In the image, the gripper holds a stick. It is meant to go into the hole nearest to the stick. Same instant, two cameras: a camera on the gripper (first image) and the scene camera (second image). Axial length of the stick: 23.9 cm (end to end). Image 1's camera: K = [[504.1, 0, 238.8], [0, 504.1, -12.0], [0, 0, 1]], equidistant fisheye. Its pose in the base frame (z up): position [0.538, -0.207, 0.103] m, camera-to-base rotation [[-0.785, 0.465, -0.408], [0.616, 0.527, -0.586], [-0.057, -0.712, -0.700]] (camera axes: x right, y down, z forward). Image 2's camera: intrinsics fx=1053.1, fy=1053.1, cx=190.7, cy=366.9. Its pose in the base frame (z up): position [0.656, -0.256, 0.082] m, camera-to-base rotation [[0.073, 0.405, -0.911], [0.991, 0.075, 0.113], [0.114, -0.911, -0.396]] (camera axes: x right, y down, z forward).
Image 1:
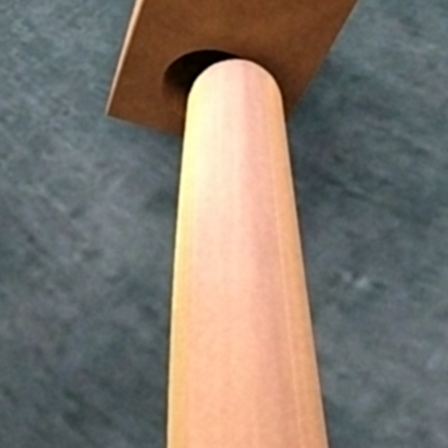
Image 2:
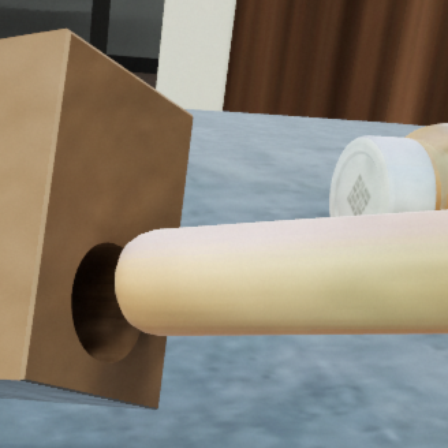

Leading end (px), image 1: [234, 85]
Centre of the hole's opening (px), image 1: [211, 89]
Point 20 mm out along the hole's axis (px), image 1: [209, 177]
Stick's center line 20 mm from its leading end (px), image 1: [239, 173]
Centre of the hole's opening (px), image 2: [109, 303]
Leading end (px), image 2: [133, 283]
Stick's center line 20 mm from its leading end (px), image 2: [255, 280]
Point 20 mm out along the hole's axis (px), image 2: [231, 304]
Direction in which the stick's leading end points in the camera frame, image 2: [-0.85, -0.02, 0.52]
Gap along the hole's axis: 1.5 mm
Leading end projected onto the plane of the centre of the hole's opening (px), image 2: [124, 283]
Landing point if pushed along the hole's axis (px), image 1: [234, 79]
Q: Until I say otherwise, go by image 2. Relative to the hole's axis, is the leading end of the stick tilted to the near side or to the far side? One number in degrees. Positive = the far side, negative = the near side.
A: -0.5
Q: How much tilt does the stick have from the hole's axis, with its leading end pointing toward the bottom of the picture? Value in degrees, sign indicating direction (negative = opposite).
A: 1.5
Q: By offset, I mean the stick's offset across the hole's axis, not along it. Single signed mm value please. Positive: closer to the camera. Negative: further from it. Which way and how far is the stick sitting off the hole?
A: -3.6
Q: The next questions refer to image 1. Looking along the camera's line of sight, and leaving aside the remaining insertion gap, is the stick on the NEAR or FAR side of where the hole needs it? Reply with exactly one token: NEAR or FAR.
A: NEAR
